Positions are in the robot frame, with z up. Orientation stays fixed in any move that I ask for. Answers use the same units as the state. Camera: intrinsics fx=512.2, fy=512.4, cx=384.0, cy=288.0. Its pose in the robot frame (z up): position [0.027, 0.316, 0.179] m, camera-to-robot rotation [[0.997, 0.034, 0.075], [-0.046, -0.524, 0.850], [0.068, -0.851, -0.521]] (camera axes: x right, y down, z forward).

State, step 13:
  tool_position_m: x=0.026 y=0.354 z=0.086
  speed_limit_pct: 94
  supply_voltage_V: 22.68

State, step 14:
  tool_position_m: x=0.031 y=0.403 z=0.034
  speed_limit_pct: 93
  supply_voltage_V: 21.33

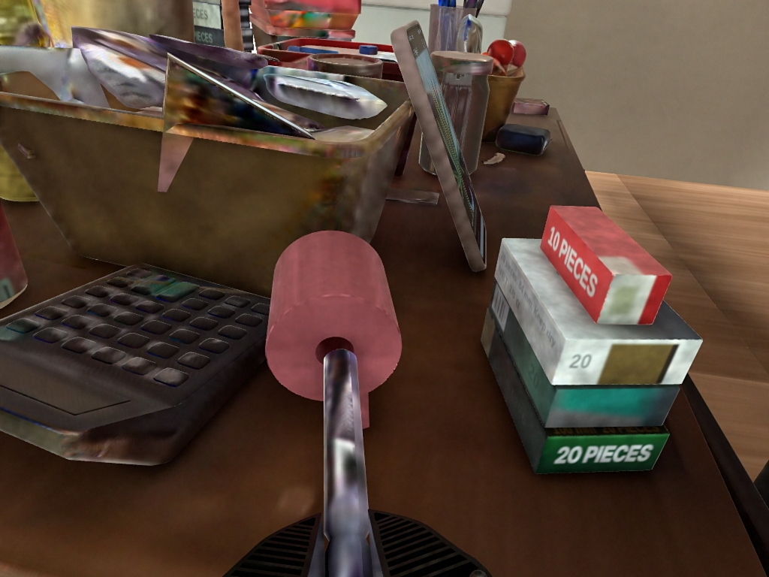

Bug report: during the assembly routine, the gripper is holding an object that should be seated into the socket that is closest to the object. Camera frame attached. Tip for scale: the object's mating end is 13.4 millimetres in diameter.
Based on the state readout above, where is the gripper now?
x=0.031 y=0.403 z=0.034

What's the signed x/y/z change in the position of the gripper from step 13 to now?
x=0.005 y=0.049 z=-0.052
